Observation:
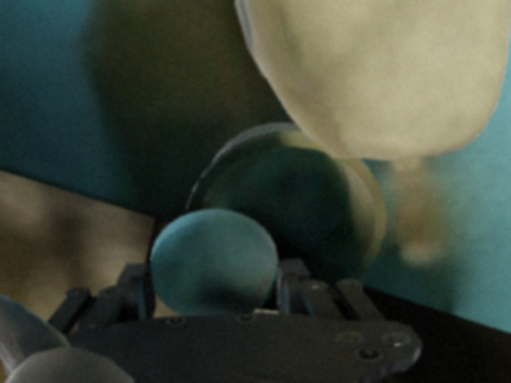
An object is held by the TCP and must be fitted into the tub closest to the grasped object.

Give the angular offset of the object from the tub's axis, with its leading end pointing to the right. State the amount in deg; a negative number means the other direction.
-1

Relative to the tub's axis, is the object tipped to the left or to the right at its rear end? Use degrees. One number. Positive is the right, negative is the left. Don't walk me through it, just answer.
1

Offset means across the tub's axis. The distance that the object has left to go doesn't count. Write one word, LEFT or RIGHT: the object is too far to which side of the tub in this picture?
LEFT

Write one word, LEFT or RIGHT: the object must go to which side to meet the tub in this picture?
RIGHT

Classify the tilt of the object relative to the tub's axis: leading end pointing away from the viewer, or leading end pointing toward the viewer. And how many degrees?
toward, 3°

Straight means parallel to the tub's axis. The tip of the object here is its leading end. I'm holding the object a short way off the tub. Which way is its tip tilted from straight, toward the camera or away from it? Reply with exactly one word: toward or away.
toward

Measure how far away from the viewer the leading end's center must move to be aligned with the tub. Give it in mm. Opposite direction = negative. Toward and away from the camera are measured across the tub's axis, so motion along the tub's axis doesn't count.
-6

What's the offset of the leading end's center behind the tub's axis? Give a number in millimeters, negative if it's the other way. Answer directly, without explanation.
6

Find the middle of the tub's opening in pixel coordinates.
[287, 232]

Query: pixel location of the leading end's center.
[214, 259]

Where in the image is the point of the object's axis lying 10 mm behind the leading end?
[214, 277]

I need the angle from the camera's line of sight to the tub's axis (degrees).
32°

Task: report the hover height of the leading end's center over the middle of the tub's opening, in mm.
4 mm

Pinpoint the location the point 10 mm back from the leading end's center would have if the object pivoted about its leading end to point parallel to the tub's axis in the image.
[213, 276]

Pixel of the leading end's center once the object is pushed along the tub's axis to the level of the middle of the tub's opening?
[214, 253]
